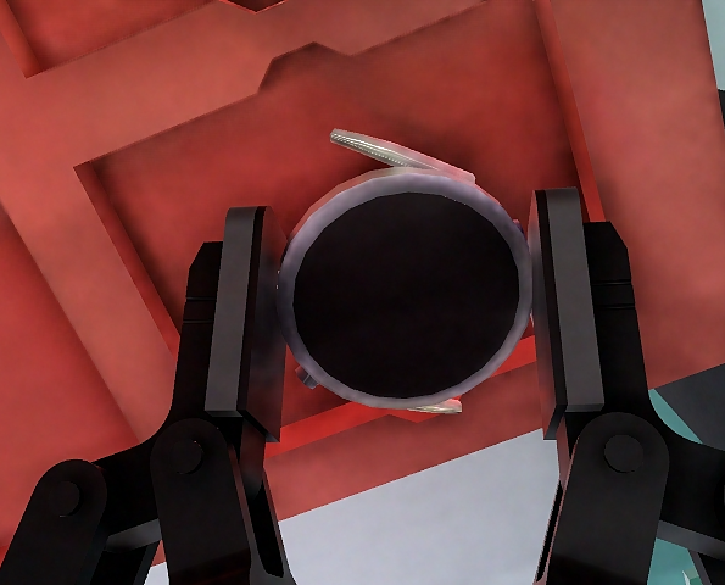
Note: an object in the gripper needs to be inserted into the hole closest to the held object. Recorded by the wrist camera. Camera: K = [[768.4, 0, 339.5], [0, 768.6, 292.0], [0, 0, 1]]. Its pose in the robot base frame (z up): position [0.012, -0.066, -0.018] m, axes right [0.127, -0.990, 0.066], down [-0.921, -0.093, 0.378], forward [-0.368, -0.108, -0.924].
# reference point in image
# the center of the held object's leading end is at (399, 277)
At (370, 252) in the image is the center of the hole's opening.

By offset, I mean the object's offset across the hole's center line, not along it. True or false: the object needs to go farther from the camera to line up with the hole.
False

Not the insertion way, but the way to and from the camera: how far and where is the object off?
3.8 mm too far from the camera

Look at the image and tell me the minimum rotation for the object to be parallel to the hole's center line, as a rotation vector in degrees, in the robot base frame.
[1, 2, 0]

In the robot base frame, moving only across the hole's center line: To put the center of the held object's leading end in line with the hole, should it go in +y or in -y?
+y

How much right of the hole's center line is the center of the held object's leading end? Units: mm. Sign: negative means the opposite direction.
3.6

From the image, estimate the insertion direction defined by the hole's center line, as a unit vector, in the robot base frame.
[0.00, 0.00, -1.00]

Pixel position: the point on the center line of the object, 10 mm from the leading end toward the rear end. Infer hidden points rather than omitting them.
(406, 300)

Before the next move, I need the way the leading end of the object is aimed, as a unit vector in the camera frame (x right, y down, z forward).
[-0.05, -0.42, 0.91]

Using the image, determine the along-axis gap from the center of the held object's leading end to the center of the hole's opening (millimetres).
8.3 mm

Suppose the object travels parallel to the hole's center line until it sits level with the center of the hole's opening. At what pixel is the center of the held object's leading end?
(394, 262)

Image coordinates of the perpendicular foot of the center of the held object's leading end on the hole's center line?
(375, 266)
